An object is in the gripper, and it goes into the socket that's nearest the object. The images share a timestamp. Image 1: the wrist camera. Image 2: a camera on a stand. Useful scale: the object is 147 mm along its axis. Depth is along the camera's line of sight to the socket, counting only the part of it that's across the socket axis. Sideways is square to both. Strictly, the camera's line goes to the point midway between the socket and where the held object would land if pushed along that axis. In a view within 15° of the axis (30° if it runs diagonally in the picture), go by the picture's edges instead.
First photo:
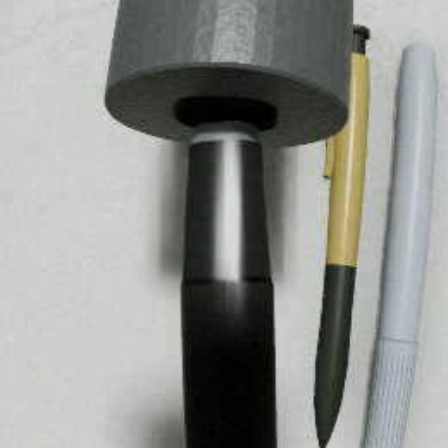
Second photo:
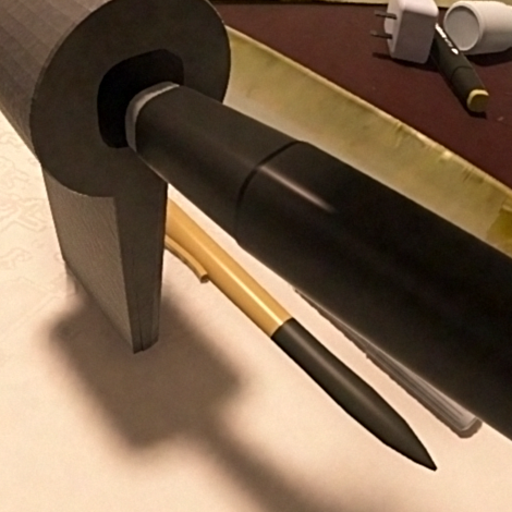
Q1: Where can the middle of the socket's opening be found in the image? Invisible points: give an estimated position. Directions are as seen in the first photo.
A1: (225, 115)
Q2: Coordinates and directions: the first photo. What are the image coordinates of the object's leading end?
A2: (225, 131)
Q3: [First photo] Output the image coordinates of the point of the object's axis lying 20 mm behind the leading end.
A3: (227, 249)
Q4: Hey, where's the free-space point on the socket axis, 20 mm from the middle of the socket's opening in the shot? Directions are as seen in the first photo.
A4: (215, 233)
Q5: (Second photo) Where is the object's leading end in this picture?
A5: (150, 114)
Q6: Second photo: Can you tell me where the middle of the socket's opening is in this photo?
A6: (142, 99)
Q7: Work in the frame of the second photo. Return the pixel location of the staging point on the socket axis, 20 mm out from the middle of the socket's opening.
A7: (223, 163)
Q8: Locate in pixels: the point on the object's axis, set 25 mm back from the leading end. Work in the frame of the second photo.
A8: (271, 192)
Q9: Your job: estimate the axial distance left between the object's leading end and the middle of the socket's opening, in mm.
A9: 2.3
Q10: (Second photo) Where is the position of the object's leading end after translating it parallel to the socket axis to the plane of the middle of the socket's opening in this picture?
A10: (142, 108)
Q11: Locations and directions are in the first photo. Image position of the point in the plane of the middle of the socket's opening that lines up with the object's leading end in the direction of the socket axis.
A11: (226, 118)
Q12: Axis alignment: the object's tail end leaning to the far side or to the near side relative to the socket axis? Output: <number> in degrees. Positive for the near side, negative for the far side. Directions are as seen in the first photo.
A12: 1
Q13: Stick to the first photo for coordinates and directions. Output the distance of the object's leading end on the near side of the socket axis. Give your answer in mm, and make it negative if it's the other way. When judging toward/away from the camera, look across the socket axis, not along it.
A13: -1.6
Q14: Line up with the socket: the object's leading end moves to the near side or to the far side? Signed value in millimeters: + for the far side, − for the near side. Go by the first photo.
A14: -1.6
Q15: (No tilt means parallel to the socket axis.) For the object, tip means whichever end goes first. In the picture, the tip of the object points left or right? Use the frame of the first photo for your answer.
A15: left
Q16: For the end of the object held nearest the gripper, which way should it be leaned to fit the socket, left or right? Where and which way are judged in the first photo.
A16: left
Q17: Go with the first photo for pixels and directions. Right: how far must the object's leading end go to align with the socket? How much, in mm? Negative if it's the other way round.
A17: -0.1
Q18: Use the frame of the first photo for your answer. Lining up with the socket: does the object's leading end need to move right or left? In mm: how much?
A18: 0.1 mm left
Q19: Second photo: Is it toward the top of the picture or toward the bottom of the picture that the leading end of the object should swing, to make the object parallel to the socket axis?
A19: Up
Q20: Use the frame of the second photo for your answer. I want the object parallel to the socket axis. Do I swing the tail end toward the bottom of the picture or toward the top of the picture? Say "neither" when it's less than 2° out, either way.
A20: Down
